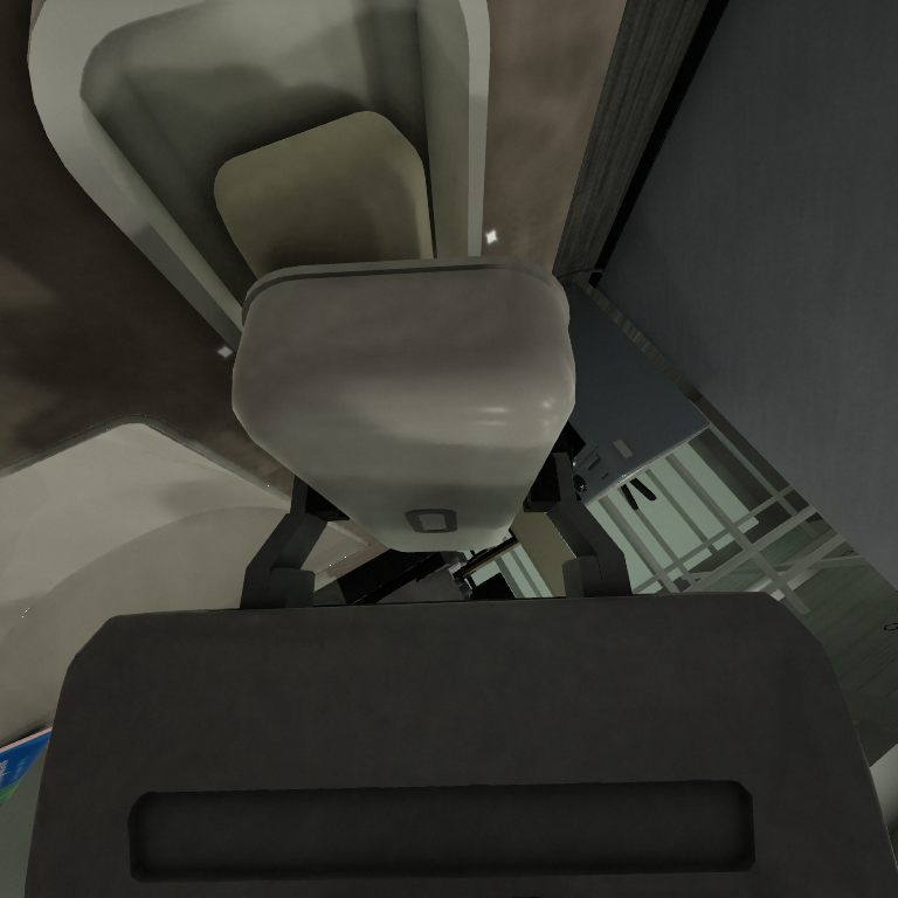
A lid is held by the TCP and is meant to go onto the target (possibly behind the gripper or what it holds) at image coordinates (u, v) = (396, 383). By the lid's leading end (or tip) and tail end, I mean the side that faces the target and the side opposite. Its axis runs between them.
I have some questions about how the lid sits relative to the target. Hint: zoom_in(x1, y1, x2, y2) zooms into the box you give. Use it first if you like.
zoom_in(160, 180, 660, 680)
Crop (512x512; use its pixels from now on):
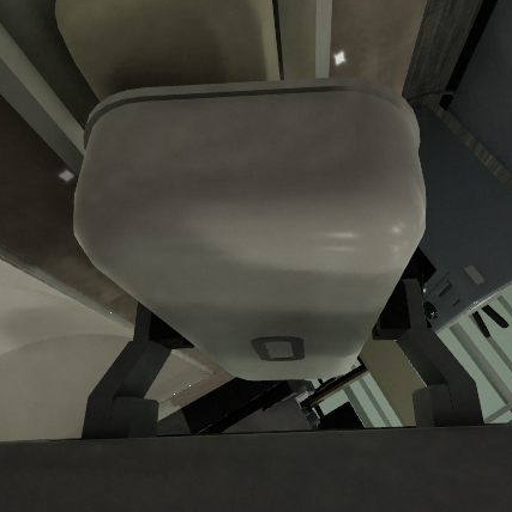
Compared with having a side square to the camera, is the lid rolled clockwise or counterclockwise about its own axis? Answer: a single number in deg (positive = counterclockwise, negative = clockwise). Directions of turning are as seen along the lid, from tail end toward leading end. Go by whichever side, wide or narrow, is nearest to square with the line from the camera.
+5
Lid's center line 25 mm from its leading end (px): [279, 343]
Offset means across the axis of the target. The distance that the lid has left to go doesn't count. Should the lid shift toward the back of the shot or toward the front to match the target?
Toward the front
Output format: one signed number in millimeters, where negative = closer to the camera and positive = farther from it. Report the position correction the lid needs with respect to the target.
-17.4
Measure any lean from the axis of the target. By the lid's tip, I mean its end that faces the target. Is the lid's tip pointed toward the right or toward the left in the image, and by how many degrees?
Toward the right, 27°
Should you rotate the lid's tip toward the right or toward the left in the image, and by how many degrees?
Toward the left, 27°
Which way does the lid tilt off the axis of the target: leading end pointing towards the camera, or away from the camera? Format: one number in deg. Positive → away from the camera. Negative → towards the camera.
+6
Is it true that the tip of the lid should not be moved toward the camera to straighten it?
No
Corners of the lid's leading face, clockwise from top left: [43, 93], [442, 71], [351, 330], [231, 334]
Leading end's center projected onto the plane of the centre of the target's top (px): [253, 231]
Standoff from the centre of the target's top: 20.3 mm
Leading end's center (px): [279, 274]
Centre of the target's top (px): [242, 208]
